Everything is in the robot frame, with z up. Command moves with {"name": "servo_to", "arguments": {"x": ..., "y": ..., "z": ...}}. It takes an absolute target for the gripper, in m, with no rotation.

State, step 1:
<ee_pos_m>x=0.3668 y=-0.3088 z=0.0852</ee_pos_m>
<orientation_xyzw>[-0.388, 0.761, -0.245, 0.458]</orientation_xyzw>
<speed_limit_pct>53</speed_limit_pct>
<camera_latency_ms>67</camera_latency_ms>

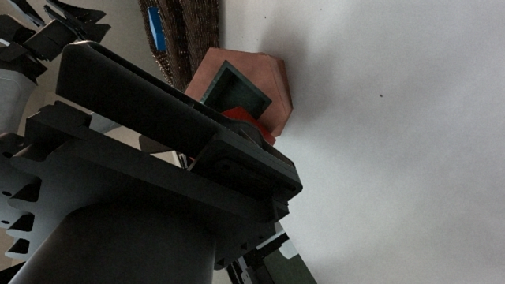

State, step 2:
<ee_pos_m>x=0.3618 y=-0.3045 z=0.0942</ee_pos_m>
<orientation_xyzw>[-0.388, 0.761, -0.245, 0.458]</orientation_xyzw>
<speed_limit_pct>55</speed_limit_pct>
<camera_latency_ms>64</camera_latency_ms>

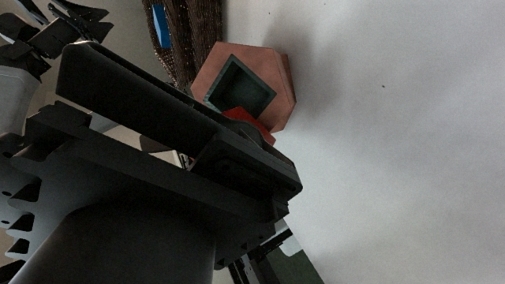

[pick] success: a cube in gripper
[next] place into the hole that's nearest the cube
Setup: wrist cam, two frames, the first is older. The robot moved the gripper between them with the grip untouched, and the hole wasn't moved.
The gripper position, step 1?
x=0.3668 y=-0.3088 z=0.0852
